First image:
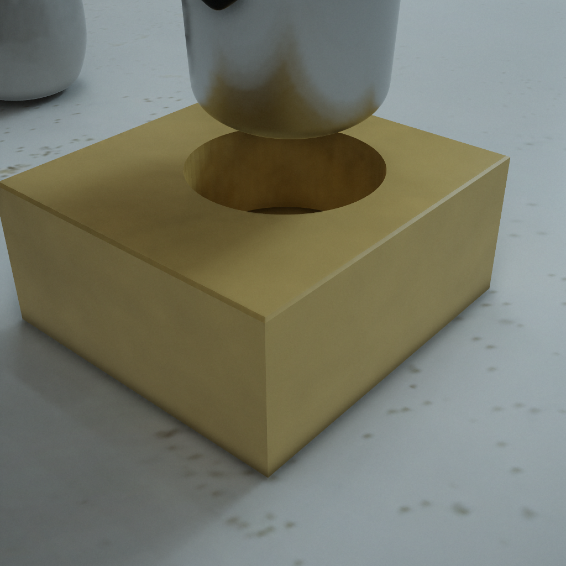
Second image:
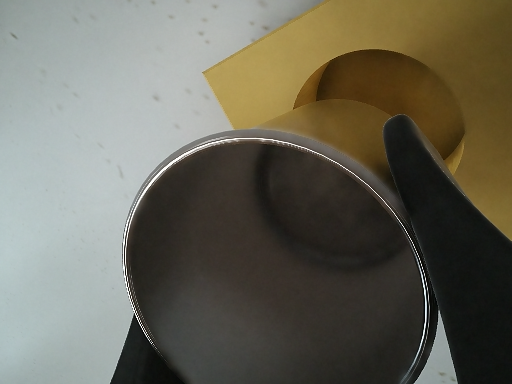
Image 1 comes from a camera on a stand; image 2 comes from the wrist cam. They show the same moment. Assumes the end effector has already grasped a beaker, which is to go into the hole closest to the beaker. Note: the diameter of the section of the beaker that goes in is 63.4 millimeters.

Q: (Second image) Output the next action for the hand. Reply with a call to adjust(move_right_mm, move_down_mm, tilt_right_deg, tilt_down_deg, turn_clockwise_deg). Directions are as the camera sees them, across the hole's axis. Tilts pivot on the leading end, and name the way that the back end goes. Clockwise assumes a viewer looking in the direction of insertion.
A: adjust(5.6, -11.8, -3, 11, 0)

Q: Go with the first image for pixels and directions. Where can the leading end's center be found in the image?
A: (290, 87)

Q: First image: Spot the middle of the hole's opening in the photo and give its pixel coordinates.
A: (284, 165)

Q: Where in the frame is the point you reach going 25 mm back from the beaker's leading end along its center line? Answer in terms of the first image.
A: (290, 13)

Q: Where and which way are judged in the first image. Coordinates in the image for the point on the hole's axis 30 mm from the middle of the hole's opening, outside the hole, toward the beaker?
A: (284, 73)

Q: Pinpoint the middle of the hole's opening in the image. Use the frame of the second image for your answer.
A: (371, 136)

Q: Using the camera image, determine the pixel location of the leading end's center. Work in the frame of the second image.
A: (338, 186)

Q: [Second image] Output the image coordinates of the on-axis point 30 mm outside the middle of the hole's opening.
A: (350, 170)

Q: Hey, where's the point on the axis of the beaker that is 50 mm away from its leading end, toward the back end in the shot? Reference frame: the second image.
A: (300, 240)

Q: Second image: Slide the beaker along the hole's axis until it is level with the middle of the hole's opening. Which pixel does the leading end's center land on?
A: (353, 162)

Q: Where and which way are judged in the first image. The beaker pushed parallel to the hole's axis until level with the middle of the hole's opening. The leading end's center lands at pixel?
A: (290, 148)

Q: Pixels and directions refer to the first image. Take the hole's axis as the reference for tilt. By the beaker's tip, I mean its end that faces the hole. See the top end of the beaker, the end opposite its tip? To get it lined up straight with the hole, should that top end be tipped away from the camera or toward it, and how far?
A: Away from the camera, 11 degrees.

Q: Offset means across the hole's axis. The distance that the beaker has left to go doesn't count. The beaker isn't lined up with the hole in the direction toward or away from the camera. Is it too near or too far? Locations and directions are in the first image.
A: Too far

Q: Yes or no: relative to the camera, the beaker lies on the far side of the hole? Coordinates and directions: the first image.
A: Yes
